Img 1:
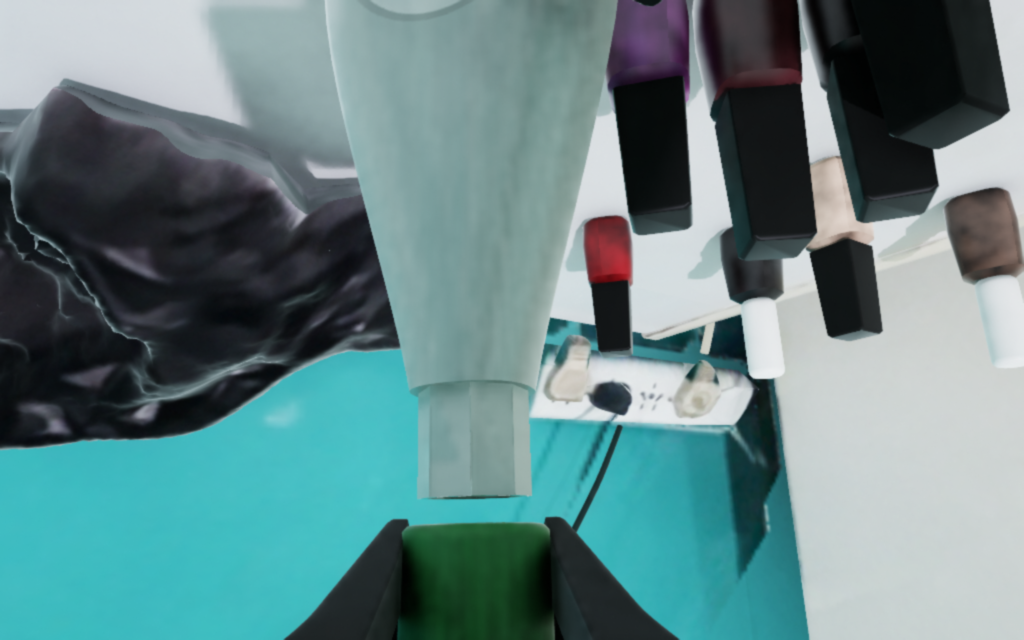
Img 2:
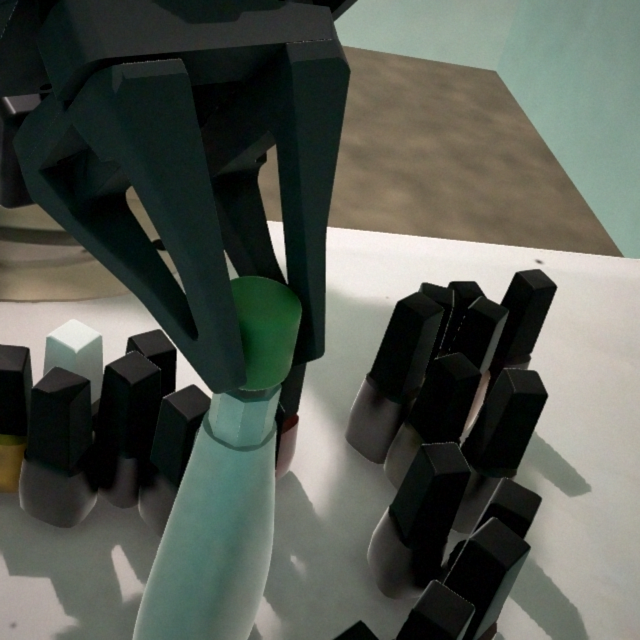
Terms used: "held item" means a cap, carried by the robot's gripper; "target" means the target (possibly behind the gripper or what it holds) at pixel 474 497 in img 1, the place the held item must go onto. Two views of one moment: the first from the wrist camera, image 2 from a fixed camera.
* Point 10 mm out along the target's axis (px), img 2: x=254, y=352
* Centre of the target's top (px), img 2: x=248, y=380
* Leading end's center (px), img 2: x=247, y=364
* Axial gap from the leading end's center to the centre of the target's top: 4.0 mm
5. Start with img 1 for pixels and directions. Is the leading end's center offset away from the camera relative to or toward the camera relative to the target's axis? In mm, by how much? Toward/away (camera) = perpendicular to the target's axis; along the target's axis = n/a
Toward, 1.9 mm
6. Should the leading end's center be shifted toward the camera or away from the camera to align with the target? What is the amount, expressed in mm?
Away, 1.9 mm
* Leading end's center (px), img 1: x=476, y=524
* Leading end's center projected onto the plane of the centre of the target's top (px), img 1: x=475, y=497
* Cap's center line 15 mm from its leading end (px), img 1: x=476, y=630
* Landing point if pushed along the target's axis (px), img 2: x=245, y=375
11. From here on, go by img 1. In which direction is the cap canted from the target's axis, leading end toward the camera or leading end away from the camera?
Away
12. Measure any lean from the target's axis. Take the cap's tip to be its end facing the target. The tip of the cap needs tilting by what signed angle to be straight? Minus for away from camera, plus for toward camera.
+2°
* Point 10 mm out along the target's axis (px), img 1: x=475, y=564
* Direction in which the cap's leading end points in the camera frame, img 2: [-0.17, 0.79, 0.59]
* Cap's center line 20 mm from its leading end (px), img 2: x=257, y=305
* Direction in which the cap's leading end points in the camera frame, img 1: [-0.02, -0.95, 0.31]
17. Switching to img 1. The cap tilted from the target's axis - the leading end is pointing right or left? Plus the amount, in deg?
Right, 1 degree
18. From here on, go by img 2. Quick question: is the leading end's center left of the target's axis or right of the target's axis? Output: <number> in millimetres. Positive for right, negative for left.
-1.1
